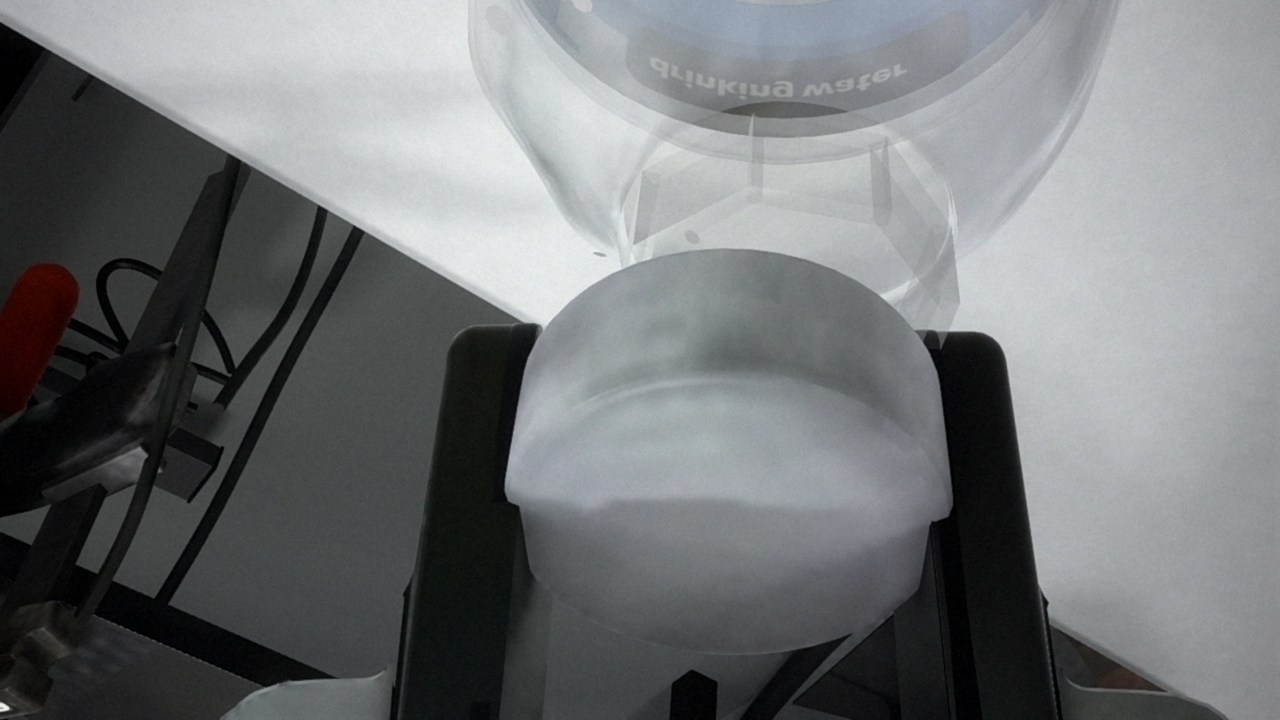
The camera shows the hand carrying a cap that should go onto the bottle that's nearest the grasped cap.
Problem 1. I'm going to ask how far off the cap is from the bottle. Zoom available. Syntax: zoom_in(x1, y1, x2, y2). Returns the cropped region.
zoom_in(340, 0, 1040, 700)
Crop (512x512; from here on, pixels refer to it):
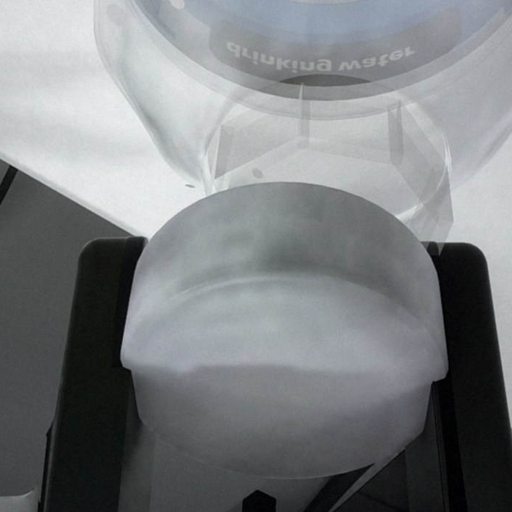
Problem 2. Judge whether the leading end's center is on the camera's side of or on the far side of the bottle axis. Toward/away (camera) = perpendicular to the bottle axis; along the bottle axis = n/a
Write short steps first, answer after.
Leading end at [284, 293], bottle at [325, 237]
Gap along the axis ≈ 2.0 mm
Pushed straight on, it lands at [285, 278]
Its miss has a component of 42.0 px away from the camera
Scale that way ≈ 7.47 px/mm
Offset = 42.0 / 7.47 = 5.6 mm
So: far side
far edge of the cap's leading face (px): [283, 390]
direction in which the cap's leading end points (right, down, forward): [0.06, -0.69, 0.72]
